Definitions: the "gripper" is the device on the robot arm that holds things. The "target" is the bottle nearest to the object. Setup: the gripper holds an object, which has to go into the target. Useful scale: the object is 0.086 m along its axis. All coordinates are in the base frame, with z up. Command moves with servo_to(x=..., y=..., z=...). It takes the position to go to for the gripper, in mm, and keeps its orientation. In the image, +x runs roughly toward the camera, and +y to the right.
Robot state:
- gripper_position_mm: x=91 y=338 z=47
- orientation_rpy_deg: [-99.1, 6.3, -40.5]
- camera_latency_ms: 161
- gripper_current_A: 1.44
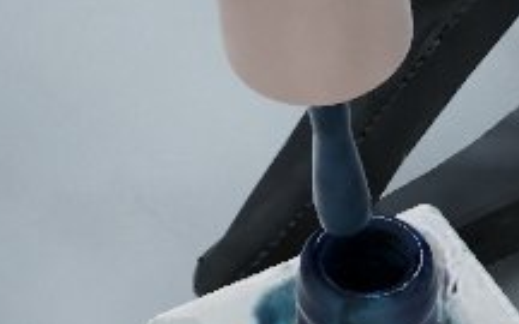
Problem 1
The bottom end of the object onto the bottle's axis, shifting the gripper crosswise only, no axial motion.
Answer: servo_to(x=92, y=340, z=47)

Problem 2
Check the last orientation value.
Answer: [-99.1, 6.3, -40.5]

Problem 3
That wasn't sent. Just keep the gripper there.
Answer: servo_to(x=91, y=338, z=47)
